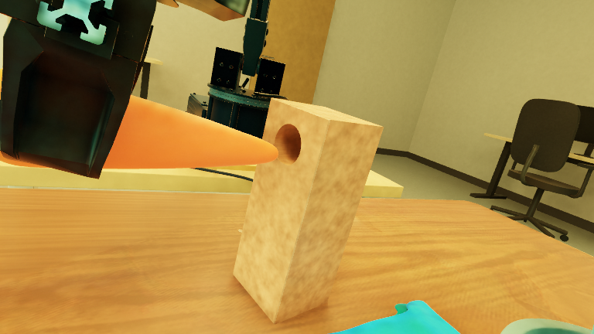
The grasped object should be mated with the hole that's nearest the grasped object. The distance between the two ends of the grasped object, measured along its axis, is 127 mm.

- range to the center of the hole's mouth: 14.7 cm
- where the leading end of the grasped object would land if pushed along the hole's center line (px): (291, 154)

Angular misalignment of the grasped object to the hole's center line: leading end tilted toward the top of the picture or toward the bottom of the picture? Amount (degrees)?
down, 5°

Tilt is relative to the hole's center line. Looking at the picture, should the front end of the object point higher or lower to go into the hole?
higher

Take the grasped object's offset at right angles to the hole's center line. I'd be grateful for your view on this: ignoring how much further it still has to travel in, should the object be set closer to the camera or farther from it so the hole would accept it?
farther

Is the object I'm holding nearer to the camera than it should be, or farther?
It's nearer than it should be.
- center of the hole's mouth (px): (287, 144)
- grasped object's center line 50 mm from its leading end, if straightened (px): (158, 151)
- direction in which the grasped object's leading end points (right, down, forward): [0.87, 0.10, 0.49]

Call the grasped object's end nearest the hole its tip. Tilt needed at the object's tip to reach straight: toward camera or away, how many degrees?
Away, 13°
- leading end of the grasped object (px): (277, 154)
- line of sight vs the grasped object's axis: 64°
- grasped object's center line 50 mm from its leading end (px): (151, 137)
